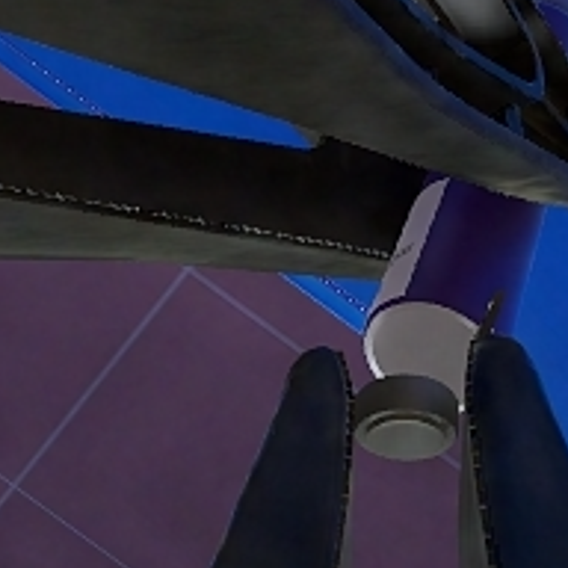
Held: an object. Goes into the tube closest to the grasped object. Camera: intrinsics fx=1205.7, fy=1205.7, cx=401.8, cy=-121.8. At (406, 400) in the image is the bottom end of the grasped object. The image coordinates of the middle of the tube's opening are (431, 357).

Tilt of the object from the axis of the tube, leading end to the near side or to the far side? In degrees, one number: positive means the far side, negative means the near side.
-10

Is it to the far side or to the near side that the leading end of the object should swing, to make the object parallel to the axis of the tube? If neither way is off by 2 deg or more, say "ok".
Far side

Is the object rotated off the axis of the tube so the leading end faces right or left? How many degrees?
Left, 18 deg

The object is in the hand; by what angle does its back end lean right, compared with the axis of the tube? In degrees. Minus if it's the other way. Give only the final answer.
18

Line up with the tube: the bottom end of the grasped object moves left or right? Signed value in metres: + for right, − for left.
0.0008

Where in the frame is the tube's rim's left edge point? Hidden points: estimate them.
(374, 333)

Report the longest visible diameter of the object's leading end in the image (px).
105 px

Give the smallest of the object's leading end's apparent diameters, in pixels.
55 px

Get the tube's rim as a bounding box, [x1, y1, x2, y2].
[373, 308, 492, 405]

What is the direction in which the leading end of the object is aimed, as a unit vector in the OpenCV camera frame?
[0.02, -0.61, 0.79]

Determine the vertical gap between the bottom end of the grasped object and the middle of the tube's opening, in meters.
0.0048 m

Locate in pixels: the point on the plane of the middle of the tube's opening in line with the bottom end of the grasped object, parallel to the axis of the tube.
(421, 357)

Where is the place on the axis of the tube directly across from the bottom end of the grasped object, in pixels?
(416, 400)
